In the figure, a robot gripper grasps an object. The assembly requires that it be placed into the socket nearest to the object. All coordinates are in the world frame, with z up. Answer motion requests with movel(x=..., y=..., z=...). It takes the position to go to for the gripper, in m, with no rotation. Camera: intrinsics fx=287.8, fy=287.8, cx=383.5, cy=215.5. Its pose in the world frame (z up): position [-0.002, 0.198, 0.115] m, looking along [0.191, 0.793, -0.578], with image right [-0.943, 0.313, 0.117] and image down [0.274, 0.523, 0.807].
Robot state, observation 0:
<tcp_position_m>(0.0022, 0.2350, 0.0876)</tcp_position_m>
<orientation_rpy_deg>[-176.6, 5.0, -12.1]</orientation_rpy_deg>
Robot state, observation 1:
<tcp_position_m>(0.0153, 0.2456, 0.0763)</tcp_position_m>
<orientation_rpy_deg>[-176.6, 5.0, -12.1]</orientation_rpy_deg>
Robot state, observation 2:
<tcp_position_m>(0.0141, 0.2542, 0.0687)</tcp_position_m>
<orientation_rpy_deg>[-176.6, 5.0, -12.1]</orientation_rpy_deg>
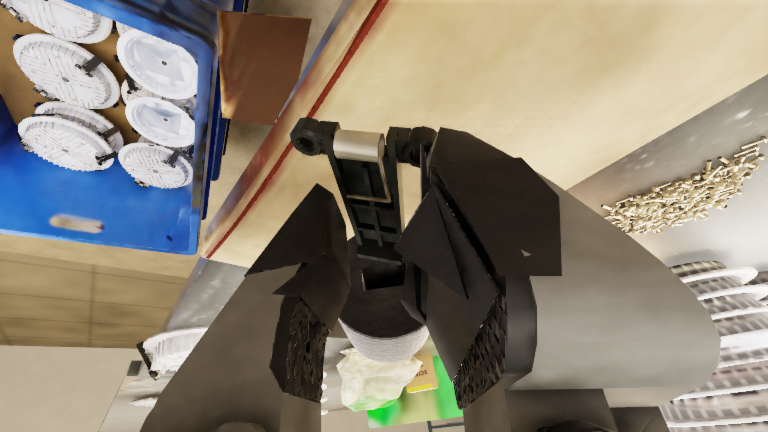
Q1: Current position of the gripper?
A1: (0.0141, 0.2542, 0.0687)
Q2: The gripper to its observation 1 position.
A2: movel(x=0.0153, y=0.2456, z=0.0763)
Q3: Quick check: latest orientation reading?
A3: [-176.6, 5.0, -12.1]
